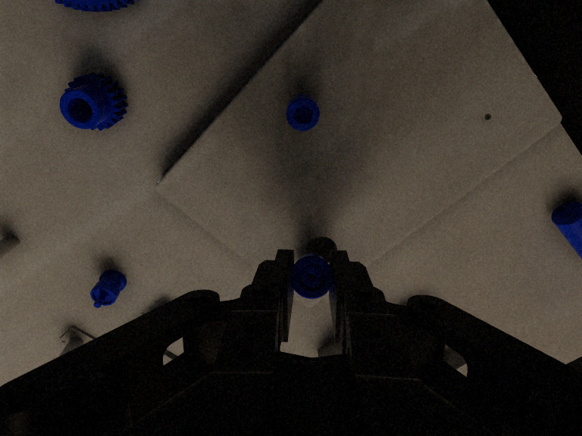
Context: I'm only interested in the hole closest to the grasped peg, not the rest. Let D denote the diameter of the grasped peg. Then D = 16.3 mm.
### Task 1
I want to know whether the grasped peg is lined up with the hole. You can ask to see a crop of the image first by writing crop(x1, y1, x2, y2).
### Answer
crop(210, 160, 460, 410)
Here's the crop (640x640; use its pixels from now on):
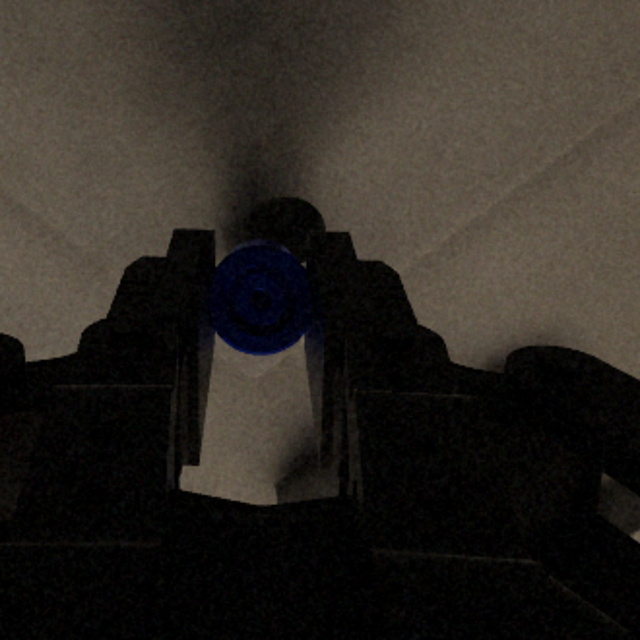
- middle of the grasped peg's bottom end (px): [260, 279]
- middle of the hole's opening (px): [283, 232]
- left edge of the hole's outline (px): [240, 236]
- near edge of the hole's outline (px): [279, 197]
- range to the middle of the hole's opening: 19.3 cm
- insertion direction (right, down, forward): [0.00, -0.48, 0.88]
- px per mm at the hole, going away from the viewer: 4.2
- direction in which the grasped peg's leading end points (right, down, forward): [0.05, 0.07, 1.00]
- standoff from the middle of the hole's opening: 5.2 mm
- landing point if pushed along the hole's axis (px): [259, 264]
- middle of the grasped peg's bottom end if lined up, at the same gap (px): [284, 247]

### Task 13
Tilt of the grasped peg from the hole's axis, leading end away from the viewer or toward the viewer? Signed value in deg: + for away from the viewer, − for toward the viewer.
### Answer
+33

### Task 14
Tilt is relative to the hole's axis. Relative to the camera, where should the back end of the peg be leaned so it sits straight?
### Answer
Away from the camera

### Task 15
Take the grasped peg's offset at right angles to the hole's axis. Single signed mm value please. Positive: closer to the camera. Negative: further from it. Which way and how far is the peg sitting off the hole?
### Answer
-7.2

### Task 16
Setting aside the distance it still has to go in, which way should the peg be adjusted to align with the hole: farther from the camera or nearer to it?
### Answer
Nearer
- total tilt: 33°
